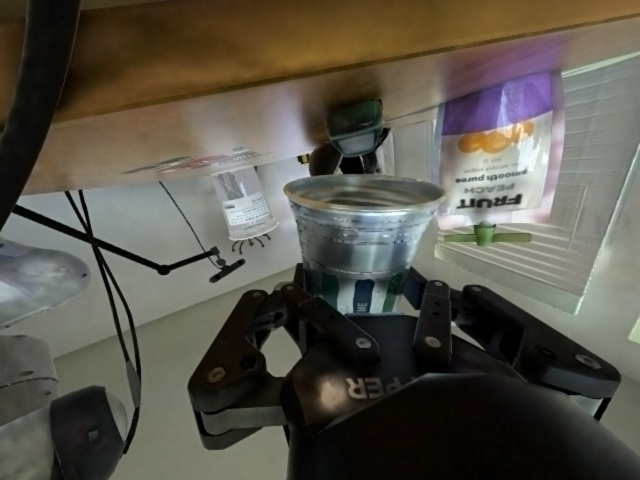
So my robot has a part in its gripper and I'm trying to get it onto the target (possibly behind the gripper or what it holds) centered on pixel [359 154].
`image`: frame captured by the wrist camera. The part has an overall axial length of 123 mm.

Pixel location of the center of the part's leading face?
x=360, y=184

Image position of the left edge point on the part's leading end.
x=286, y=182

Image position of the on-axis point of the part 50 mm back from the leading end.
x=354, y=252

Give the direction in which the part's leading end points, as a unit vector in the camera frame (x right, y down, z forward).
[0.00, -0.89, -0.45]

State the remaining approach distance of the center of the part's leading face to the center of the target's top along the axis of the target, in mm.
17.3 mm

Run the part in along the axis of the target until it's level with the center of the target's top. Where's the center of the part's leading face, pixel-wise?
x=356, y=155

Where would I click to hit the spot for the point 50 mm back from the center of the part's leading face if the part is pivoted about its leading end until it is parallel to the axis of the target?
x=369, y=253

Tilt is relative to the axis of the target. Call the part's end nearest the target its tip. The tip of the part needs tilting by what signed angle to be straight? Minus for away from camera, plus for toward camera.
-2°

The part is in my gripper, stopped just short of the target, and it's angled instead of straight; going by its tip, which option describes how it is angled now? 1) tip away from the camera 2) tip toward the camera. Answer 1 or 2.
2

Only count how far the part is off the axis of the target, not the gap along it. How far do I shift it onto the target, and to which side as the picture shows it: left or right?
1.8 mm to the right

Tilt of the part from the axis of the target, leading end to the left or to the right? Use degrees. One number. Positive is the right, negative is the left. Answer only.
13

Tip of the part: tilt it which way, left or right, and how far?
13° to the left
